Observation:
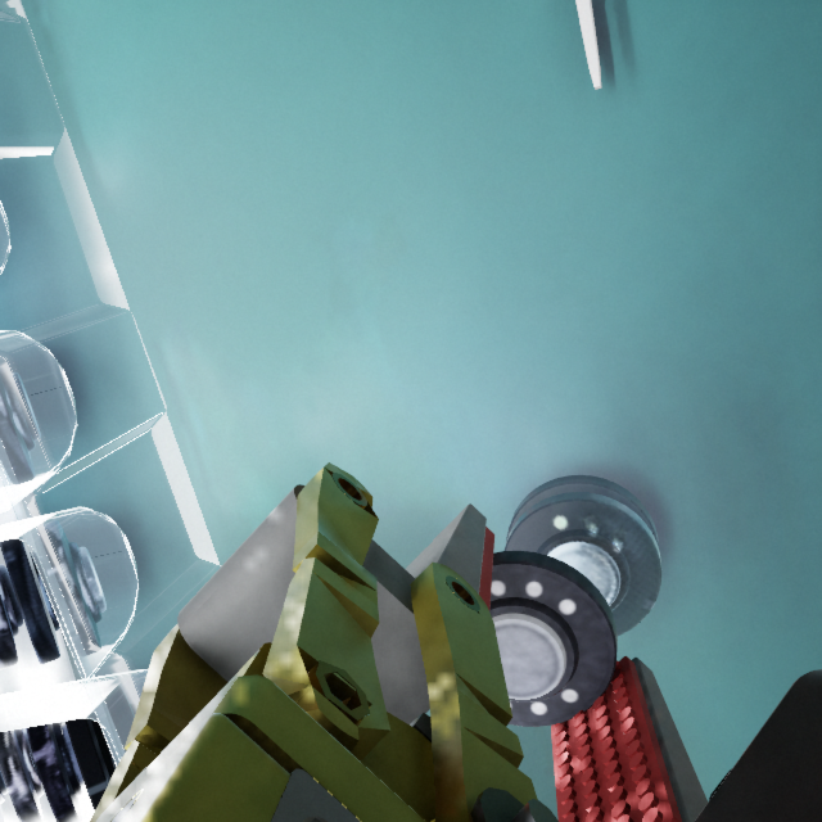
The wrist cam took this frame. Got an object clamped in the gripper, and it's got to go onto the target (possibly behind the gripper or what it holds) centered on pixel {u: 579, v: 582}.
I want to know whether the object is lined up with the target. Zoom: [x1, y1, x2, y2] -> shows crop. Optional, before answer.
[370, 450, 710, 790]
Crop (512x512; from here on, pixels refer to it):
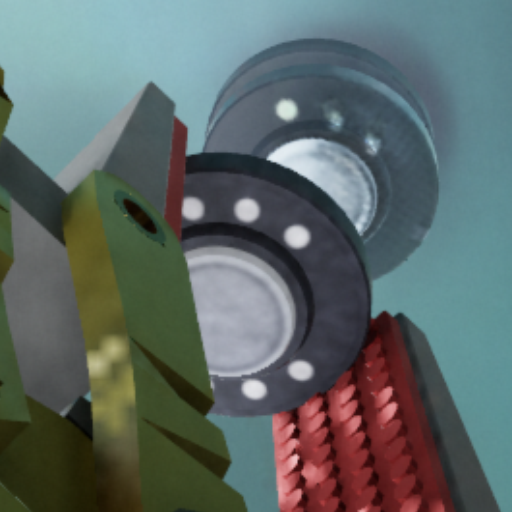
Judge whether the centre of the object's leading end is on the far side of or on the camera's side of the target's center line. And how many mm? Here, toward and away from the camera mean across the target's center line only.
Camera's side, 2.0 mm
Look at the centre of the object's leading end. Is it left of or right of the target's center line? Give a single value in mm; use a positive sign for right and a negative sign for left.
-9.7
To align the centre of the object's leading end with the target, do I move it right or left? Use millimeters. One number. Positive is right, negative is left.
+9.7
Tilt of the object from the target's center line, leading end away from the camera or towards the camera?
Towards
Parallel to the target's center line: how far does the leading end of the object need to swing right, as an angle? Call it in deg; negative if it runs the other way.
-1
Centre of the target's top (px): (315,199)
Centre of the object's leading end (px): (230,276)
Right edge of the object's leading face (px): (370,305)
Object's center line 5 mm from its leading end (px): (225,296)
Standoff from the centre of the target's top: 30.1 mm
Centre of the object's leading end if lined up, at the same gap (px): (303,305)
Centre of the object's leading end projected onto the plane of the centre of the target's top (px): (252,175)
